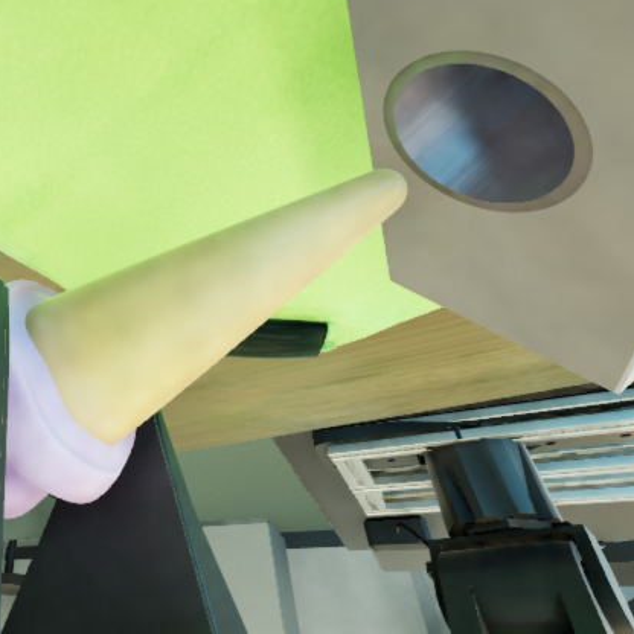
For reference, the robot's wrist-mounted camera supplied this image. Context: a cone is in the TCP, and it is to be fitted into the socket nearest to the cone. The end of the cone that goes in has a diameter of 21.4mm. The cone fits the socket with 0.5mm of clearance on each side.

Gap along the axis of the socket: 1.0 cm
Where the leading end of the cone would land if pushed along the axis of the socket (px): [459, 126]
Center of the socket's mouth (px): [472, 138]

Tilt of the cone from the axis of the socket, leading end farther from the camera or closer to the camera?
Closer

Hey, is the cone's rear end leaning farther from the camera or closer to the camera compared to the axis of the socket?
Farther
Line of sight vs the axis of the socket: 52.3°
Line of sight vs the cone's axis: 79.5°
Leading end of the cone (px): [403, 178]
